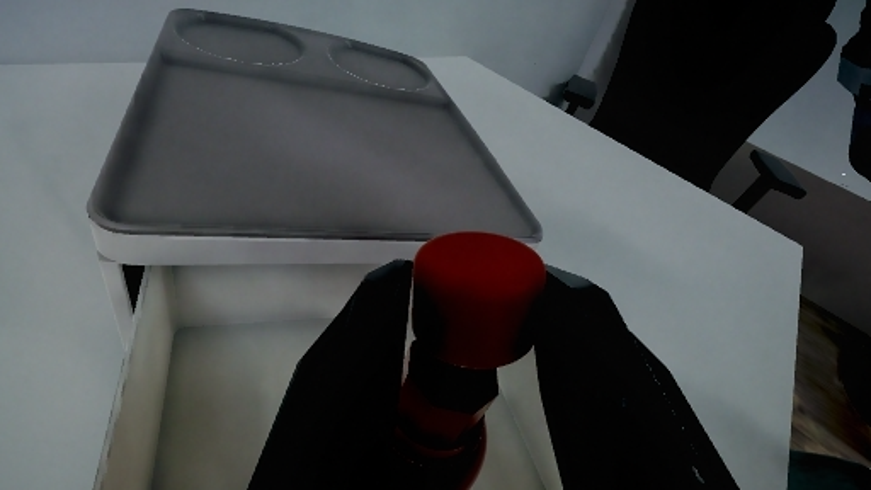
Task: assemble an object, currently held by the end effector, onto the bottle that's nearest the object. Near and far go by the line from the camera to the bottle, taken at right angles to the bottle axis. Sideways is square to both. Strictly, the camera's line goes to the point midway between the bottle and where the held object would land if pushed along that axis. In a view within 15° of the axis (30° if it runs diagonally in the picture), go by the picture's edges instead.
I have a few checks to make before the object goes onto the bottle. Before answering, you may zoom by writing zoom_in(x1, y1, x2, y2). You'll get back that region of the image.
zoom_in(330, 230, 580, 480)
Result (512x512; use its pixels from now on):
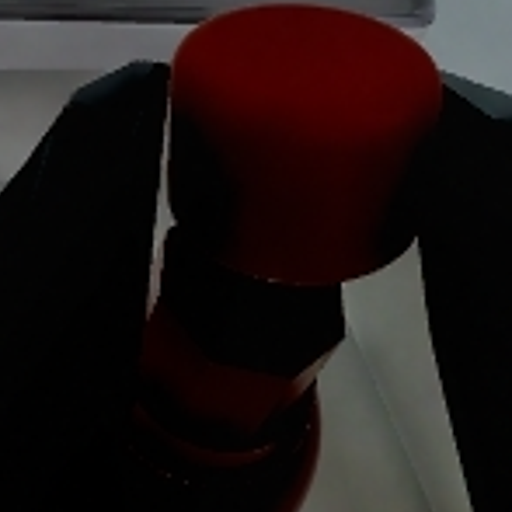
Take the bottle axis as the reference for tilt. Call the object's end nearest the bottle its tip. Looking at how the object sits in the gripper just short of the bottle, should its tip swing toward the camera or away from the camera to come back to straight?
Its tip should swing 7° away from the camera.
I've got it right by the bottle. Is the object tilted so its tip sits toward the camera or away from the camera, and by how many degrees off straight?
Tip toward the camera, 7°
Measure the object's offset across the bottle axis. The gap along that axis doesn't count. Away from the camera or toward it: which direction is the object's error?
Away from the camera.
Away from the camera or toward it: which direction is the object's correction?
Toward the camera.
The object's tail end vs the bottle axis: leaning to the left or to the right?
Left
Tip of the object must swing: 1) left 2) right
1
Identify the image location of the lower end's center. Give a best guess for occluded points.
[292, 198]
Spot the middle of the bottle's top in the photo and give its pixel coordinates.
[254, 280]
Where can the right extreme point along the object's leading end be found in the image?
[417, 234]
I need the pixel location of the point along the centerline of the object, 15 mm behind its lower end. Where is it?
[303, 91]
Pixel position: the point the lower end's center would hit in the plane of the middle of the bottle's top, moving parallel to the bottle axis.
[266, 245]
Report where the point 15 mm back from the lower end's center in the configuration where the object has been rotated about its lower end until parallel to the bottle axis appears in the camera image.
[339, 115]
